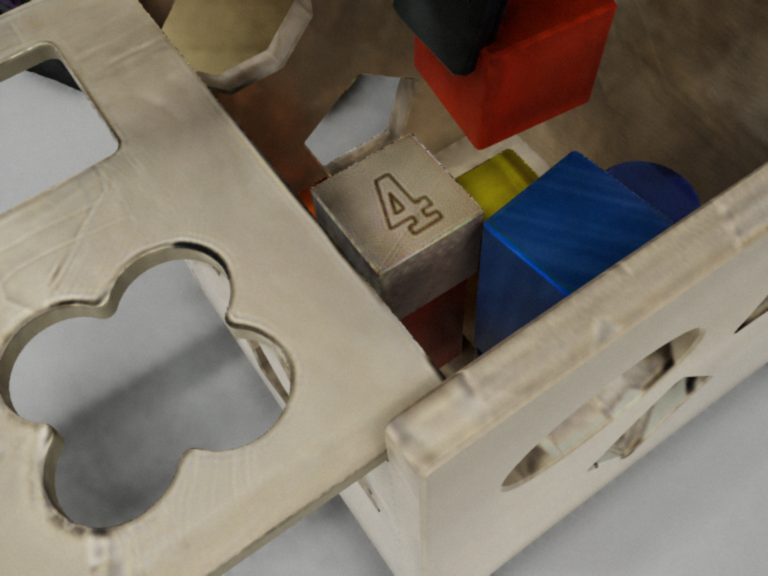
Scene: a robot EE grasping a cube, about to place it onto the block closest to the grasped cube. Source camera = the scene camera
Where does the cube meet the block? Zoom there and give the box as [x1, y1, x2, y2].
[300, 0, 760, 460]
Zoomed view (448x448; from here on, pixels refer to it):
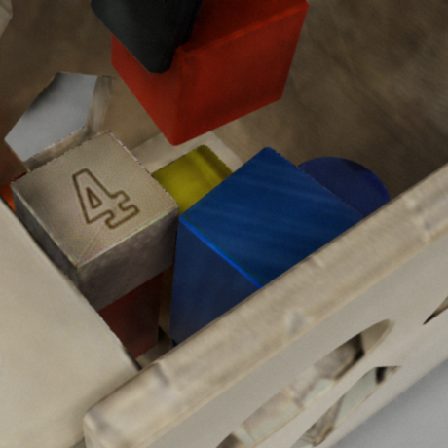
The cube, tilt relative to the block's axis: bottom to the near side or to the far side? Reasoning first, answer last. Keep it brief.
If it were straight, the cube would be seen about 45° from end-on
It's seen about 43° from end-on
Its rear end leans 45 - 43 = 2° to the near side, so its bottom points to the far side
Answer: Far side
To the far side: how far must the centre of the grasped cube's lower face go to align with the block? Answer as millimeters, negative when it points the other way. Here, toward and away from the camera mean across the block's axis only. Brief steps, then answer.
Bottom at (194, 81), block at (196, 195)
Gap along the axis ≈ 44.5 mm
Pushed straight on, it lands at (182, 197)
Its miss has a component of 3.7 px to the near side
Scale that way ≈ 2.92 px/mm
Offset = 3.7 / 2.92 = 1.3 mm
Answer: +1.3
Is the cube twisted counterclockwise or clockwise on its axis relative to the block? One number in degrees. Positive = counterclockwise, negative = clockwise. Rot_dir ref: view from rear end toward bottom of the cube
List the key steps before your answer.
Across its bottom, its midline runs from (139, 105) to (247, 58)
Matched to the block, that would run from (143, 109) to (243, 54)
So it's rolled about 6° clockwise
Answer: -6
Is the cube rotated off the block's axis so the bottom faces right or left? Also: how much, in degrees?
Left, 2 degrees
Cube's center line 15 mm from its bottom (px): (201, 31)
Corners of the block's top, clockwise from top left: (125, 186), (204, 140), (269, 204), (186, 255)
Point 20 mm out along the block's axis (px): (202, 148)
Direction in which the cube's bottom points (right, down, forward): [0.03, 0.47, 0.88]
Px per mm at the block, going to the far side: 2.9
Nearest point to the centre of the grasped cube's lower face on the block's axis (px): (211, 78)
